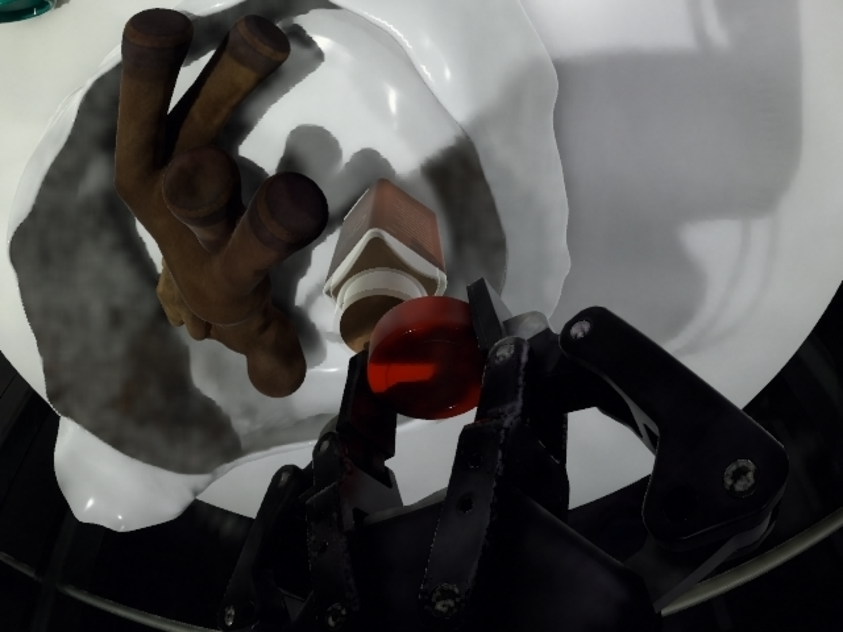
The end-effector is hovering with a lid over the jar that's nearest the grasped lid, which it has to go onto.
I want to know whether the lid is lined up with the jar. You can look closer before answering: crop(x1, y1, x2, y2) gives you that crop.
crop(260, 180, 550, 470)
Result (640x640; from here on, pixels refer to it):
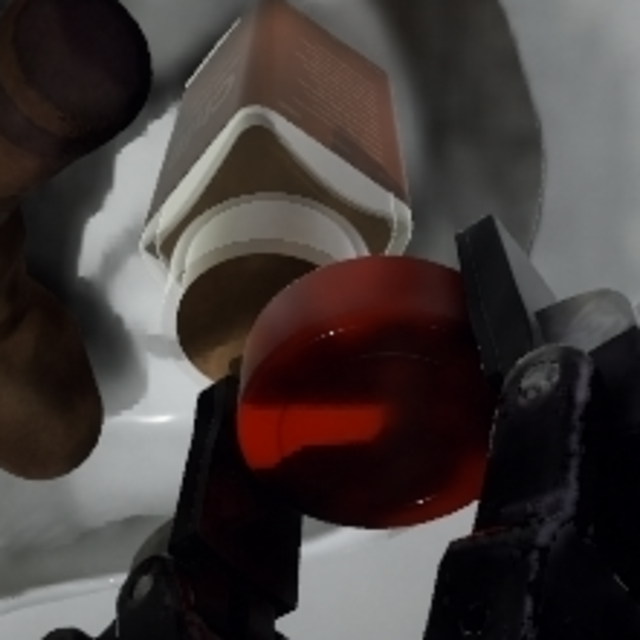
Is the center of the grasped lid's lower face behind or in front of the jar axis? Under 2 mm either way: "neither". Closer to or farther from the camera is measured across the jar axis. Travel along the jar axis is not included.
in front
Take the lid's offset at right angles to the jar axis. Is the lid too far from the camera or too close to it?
Too close to the camera, by 3.7 mm.
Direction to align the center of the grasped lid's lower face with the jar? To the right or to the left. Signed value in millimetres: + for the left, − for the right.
+18.8
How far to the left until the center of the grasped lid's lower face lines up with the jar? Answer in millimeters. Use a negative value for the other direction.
+18.8
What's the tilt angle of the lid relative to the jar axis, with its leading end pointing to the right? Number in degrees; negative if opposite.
+1
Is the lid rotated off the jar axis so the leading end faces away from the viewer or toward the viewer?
away
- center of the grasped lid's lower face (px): (380, 371)
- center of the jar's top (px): (267, 330)
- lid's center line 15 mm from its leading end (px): (384, 436)
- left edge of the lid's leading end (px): (241, 369)
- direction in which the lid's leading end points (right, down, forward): [-0.02, -0.57, 0.82]
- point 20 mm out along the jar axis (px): (261, 412)
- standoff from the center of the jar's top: 14.3 mm
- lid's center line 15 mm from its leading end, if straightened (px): (385, 440)
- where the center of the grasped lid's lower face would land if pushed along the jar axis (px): (376, 314)
